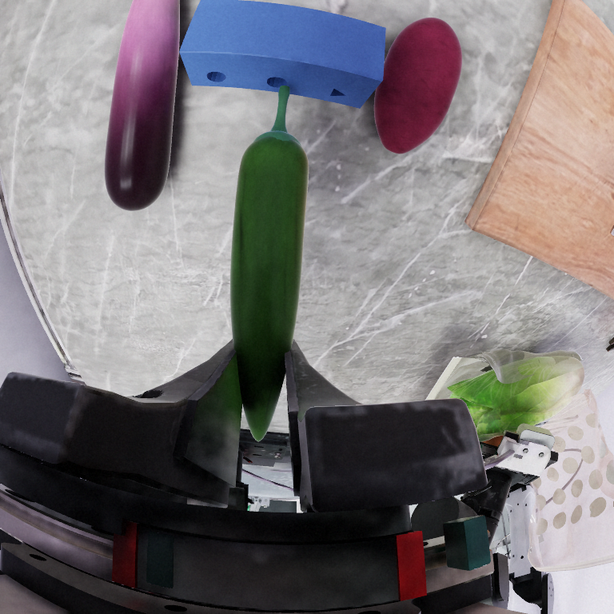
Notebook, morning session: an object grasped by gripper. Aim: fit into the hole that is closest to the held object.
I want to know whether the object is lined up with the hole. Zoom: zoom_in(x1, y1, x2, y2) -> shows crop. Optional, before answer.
zoom_in(240, 50, 340, 150)
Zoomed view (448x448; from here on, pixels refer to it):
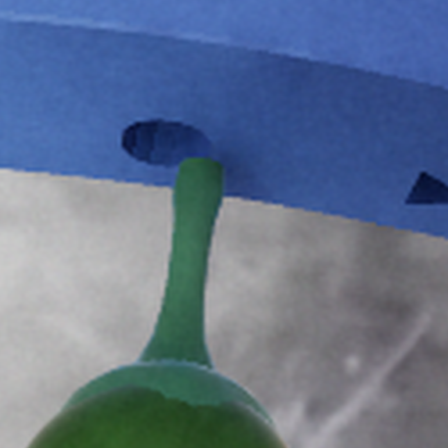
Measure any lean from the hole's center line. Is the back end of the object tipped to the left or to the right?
right
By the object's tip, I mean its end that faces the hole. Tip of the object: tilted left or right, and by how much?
Left by 3.1°
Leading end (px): (201, 167)
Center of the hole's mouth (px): (165, 144)
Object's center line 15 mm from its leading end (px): (185, 298)
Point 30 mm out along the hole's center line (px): (113, 415)
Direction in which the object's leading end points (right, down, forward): [0.08, -0.98, -0.18]
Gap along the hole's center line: 2.0 mm
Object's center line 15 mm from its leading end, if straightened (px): (177, 297)
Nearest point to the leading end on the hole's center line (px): (161, 160)
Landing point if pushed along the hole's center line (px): (204, 151)
